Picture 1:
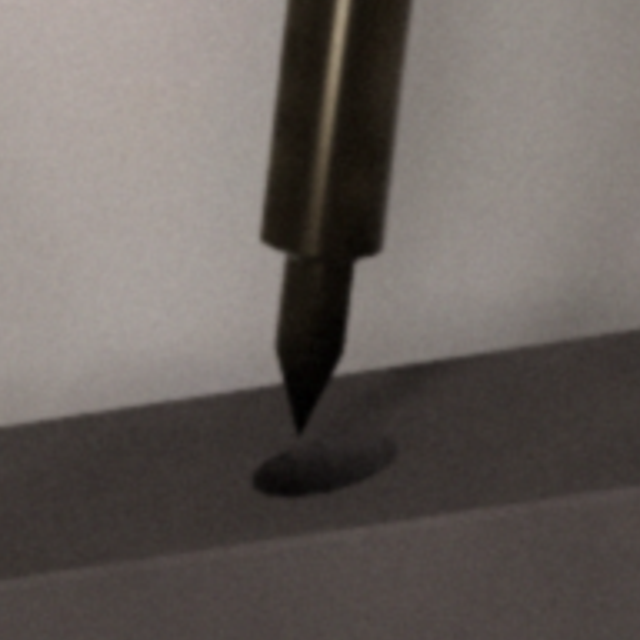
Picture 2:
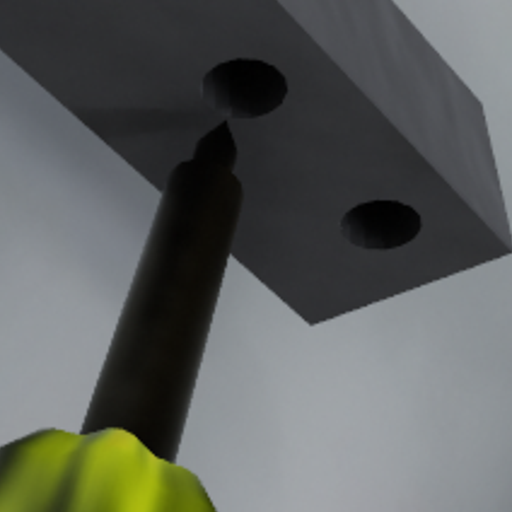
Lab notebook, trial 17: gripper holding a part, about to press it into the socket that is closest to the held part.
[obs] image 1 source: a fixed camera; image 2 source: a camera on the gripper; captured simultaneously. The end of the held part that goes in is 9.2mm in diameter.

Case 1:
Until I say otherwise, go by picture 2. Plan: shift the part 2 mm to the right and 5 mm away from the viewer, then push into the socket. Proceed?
No. That move goes the wrong way. Tilt the part's tail end 10.3 degrees to the right and 13.5 degrees away from the viewer, pivoting on its leading end. Move the part 2 mm to the right and 5 mm toward the viewer. Then guide it straight in.
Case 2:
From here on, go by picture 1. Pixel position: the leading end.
[298, 438]
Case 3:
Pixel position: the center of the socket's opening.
[326, 463]
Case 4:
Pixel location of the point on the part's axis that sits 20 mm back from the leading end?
[329, 176]
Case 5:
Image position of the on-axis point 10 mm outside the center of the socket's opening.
[300, 328]
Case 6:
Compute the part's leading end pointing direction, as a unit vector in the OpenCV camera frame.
[-0.13, 0.99, 0.09]
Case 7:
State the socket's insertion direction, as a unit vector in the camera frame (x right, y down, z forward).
[0.16, 0.98, 0.11]
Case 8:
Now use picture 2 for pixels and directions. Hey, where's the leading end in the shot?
[226, 119]
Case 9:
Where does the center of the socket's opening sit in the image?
[243, 89]
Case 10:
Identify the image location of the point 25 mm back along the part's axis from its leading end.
[188, 245]
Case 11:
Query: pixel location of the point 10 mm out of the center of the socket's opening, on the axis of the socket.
[246, 150]
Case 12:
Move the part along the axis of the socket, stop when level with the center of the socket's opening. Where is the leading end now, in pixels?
[226, 116]
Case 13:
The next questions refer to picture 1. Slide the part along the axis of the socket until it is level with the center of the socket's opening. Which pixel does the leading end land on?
[299, 444]
